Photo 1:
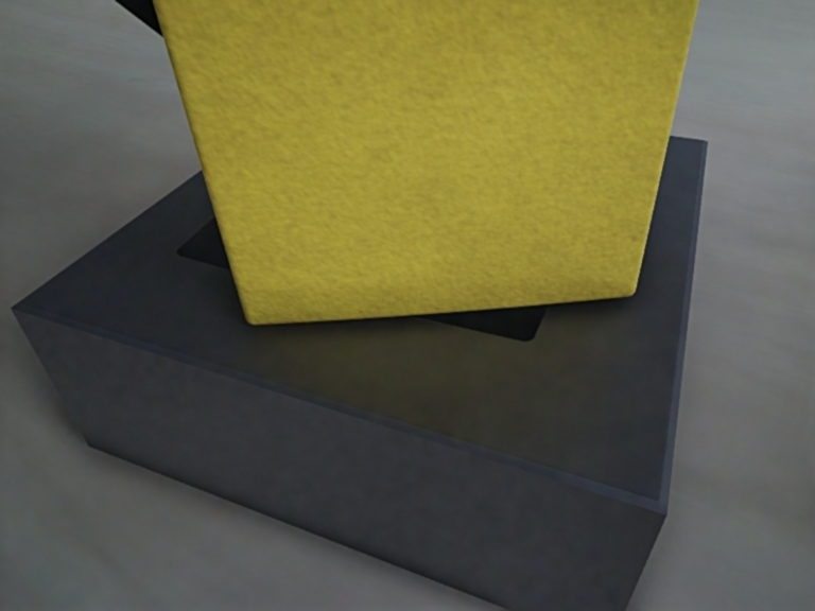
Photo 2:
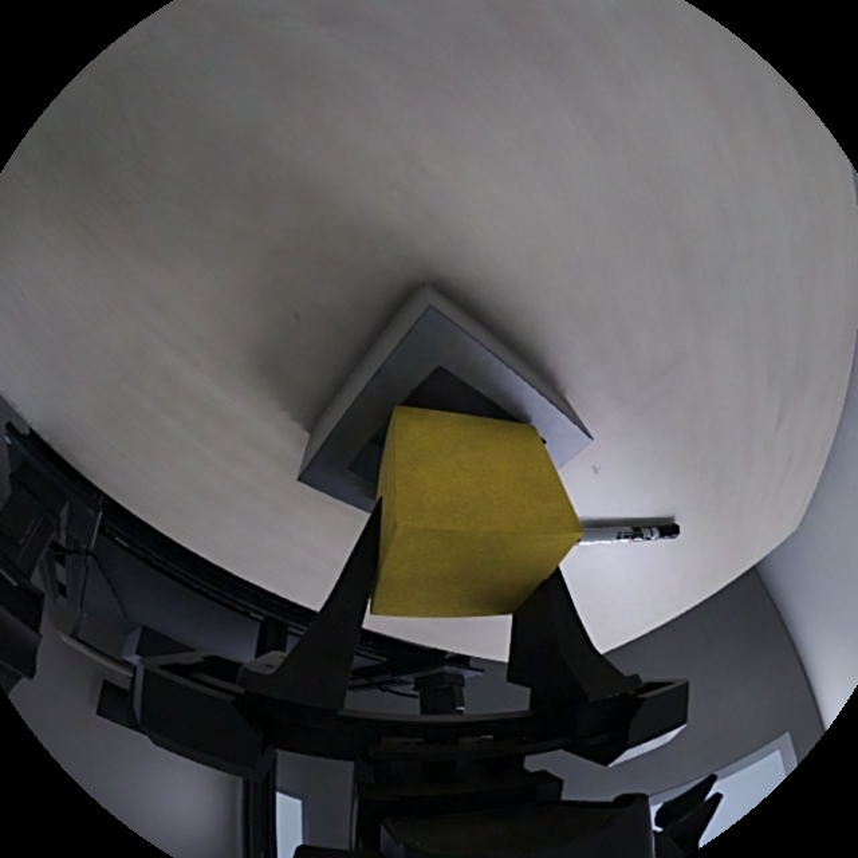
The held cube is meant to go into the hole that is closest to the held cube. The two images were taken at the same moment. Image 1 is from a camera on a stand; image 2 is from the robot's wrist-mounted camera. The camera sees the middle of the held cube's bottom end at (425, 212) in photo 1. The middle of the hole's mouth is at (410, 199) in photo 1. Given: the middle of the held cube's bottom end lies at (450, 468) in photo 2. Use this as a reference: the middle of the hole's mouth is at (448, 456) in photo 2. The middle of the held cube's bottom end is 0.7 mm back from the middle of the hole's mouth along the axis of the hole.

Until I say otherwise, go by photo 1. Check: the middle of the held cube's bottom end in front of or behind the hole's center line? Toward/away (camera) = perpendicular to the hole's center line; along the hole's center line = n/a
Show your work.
Photo 1: leading end at (425, 212), hole at (410, 199)
Photo 2: leading end at (450, 468), hole at (448, 456)
Let g be the gap along the axis, d the offset away from photo 1's camera, and s the offset to the right in photo 1
s ≈ 2.9 mm
In photo 1 it looks -2.5 mm out along the axis: 0.86 g + 0.5 d - 0.01 s = -2.5
In photo 2 it looks 5.5 mm out along the axis: 0.68 g - 0.66 d + 0.32 s = 5.5
Solving: g = 0.7 mm, d = -6.2 mm
So: in front
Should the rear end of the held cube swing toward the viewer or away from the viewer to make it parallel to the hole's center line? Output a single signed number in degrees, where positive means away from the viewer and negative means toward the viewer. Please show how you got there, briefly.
Leading end at (425, 212)
30 mm back along its center line: (421, 51)
If it were straight, that would be at (424, 51)
The difference has a component of 0.1 px toward the viewer
At about 2.04 px/mm, that's 0.1 / 2.04 = 0.0 mm
Its rear end leans asin(0.0 / 30) = 0° that way
So: 0
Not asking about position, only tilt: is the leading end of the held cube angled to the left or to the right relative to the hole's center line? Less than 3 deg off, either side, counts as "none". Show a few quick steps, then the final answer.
Leading end at (425, 212)
30 mm back along its center line: (421, 51)
If it were straight, that would be at (424, 51)
The difference has a component of 2.8 px to the left
At about 6.23 px/mm, that's 2.8 / 6.23 = 0.4 mm
Its rear end leans asin(0.4 / 30) = 1° that way, so its leading end points to the right
So: none
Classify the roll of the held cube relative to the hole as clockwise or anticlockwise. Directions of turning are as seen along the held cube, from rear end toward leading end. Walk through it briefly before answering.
Across its leading end, its midline runs from (262, 224) to (586, 201)
Matched to the hole, that would run from (285, 187) to (590, 242)
So it's rolled about 26° anticlockwise
So: anticlockwise
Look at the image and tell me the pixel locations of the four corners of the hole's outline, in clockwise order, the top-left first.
(167, 255), (337, 114), (607, 154), (536, 347)
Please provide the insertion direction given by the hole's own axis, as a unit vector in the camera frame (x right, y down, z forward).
[0.03, 0.77, 0.64]
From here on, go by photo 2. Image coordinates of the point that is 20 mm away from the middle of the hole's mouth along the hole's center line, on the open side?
(454, 489)
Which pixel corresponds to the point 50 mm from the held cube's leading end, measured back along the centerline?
(464, 564)
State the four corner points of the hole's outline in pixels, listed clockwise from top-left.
(436, 361), (548, 442), (455, 520), (344, 469)
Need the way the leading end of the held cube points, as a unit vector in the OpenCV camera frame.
[-0.06, -0.60, 0.80]
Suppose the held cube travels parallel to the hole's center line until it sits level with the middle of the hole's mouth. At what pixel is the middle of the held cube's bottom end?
(449, 467)
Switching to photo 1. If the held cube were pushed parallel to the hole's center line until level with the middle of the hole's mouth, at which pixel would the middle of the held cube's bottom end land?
(425, 215)
